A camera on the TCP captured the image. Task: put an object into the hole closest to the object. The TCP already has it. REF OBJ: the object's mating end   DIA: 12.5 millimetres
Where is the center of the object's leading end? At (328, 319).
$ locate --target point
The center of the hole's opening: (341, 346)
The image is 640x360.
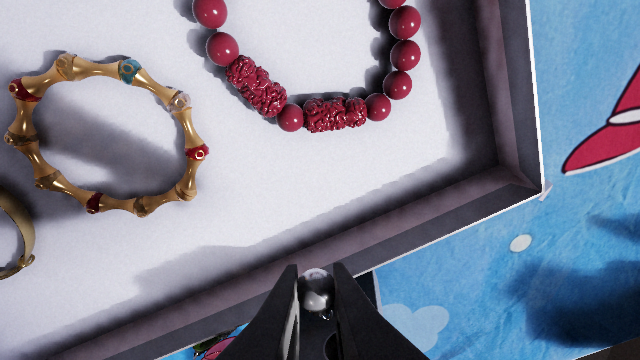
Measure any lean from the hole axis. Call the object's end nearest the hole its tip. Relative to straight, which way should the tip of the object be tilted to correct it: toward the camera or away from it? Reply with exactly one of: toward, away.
toward
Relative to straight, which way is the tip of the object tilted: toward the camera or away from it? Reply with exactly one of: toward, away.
away
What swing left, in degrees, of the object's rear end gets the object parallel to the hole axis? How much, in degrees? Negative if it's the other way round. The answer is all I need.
1
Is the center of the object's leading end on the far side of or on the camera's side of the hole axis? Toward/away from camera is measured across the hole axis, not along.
Camera's side
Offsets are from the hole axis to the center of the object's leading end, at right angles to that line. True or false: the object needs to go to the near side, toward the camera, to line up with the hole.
False
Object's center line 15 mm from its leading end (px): (317, 292)
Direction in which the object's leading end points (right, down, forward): [0.26, 0.82, 0.51]
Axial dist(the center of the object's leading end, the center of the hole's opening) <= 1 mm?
No
